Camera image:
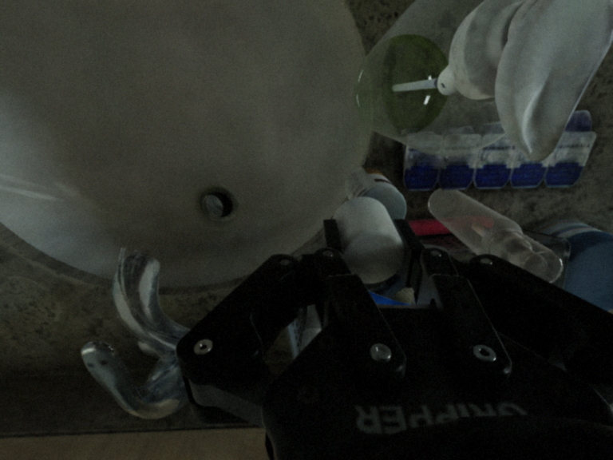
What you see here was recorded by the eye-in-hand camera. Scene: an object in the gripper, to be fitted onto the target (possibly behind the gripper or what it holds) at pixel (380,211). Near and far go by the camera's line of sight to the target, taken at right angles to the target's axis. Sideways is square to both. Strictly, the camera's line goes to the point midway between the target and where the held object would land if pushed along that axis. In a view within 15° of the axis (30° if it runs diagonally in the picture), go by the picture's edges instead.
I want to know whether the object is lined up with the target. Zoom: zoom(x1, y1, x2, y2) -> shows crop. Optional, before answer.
zoom(270, 150, 460, 340)
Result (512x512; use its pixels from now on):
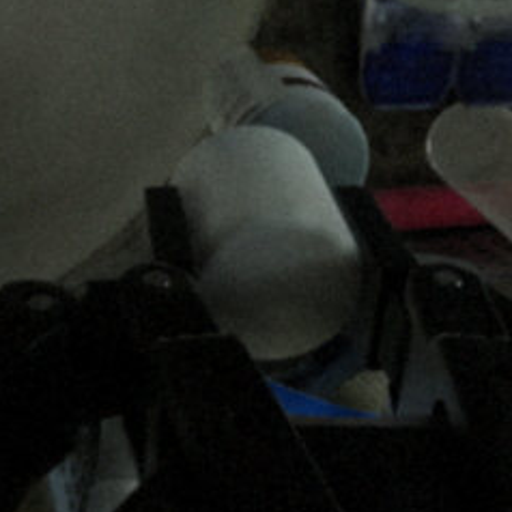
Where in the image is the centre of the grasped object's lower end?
[243, 194]
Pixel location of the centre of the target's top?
[297, 166]
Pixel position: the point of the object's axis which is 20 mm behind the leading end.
[257, 238]
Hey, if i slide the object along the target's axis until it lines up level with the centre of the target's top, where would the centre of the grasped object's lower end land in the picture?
[235, 172]
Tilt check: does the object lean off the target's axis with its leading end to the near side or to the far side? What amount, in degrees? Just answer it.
near side, 6.2°
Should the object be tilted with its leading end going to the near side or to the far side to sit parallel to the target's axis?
far side
